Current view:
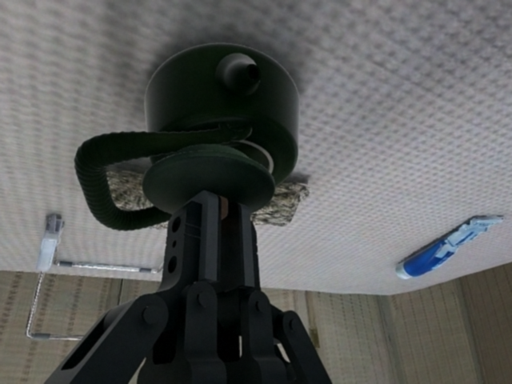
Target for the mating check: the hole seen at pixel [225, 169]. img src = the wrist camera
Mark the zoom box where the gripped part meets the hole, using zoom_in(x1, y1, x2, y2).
zoom_in(60, 10, 310, 260)
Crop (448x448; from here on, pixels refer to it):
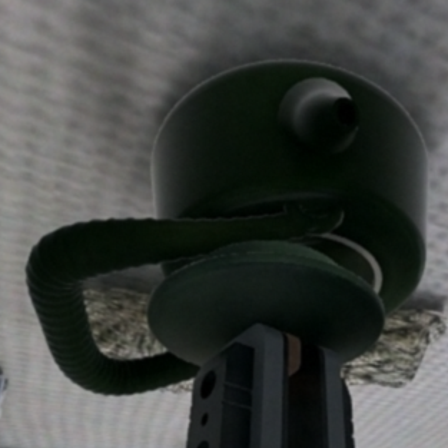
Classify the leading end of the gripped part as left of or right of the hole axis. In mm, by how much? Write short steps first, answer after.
Leading end at (270, 287), hole at (296, 286)
Gap along the axis ≈ 17.7 mm
Pushed straight in, it lands at (270, 236)
Its miss has a component of 25.2 px left
Scale that way ≈ 3.26 px/mm
Offset = 25.2 / 3.26 = 7.7 mm
=> left, 7.7 mm
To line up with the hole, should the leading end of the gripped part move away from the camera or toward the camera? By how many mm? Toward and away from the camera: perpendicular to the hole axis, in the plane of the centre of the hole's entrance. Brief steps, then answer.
Leading end at (270, 287), hole at (296, 286)
Gap along the axis ≈ 17.7 mm
Pushed straight in, it lands at (270, 236)
Its miss has a component of 49.3 px toward the camera
Scale that way ≈ 1.95 px/mm
Offset = 49.3 / 1.95 = 25.3 mm
=> away, 25.3 mm
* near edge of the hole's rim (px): (297, 234)
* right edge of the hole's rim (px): (375, 286)
